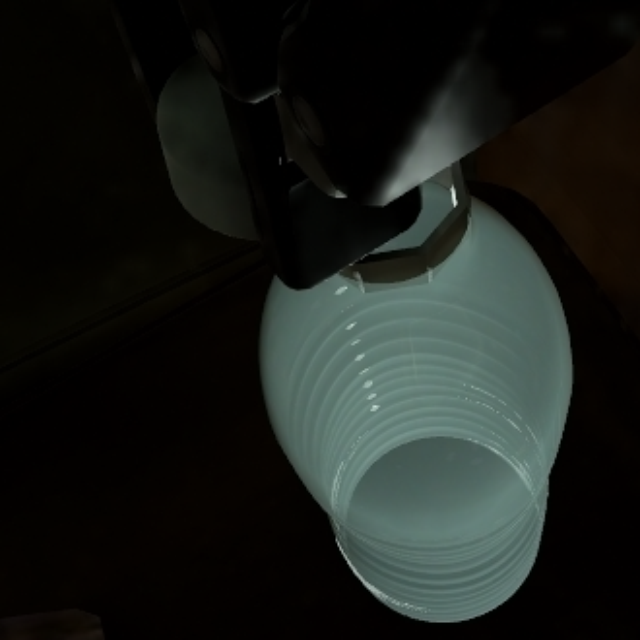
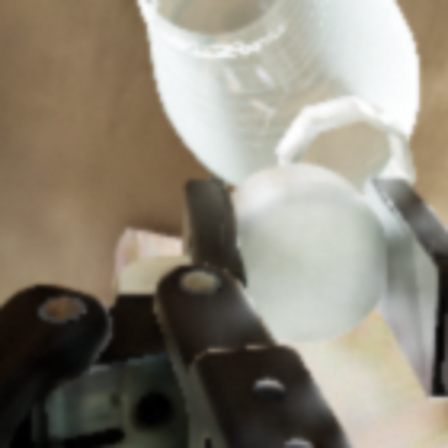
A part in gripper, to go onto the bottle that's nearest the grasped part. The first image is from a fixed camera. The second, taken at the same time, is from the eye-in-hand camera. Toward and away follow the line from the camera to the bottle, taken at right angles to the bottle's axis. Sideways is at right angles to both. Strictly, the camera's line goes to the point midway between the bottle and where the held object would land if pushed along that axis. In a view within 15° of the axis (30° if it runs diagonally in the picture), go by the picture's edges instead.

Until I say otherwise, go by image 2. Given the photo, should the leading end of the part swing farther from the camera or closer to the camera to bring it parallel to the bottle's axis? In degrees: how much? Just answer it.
closer, 9°

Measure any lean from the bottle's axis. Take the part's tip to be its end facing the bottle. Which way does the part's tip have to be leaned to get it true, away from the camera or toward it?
Toward

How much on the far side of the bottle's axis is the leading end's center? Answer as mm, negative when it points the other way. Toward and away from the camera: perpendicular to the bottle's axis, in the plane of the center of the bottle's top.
+4

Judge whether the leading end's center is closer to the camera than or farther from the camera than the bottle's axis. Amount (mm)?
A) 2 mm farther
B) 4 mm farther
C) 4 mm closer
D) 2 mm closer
B
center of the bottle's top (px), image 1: (382, 191)
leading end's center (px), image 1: (272, 161)
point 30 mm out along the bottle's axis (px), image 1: (354, 35)
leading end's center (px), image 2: (293, 240)
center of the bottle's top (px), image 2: (351, 173)
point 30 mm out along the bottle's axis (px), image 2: (405, 262)
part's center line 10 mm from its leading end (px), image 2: (304, 262)
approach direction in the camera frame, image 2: [-0.04, -0.30, 0.95]
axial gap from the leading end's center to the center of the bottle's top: 5 mm
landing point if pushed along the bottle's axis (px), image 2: (287, 226)
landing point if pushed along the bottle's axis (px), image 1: (279, 182)

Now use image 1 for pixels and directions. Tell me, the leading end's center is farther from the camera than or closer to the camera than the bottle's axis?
farther

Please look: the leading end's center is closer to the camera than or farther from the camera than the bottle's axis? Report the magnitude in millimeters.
farther, 7 mm
